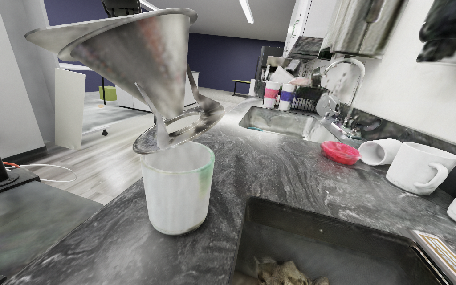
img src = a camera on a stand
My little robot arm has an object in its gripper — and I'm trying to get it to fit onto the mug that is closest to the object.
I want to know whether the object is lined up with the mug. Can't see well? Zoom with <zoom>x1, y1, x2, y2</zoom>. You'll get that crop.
<zoom>110, 0, 350, 240</zoom>
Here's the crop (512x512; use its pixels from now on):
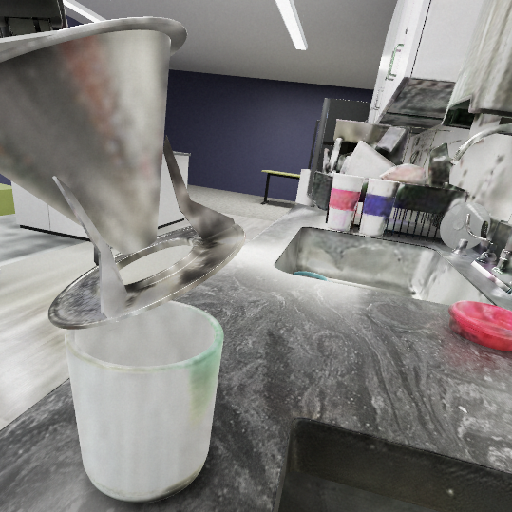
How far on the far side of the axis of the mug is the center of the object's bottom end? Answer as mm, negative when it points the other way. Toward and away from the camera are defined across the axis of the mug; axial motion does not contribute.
-1.4
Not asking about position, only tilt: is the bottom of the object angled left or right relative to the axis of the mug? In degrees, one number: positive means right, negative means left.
26.2
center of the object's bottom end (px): (150, 267)
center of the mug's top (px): (149, 327)
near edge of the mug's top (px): (148, 370)
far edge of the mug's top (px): (149, 297)
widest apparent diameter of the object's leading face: 214 px
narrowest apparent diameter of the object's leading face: 62 px
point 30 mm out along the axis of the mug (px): (150, 274)
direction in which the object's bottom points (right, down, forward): [0.31, 0.83, 0.47]
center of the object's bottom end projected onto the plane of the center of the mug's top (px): (149, 328)
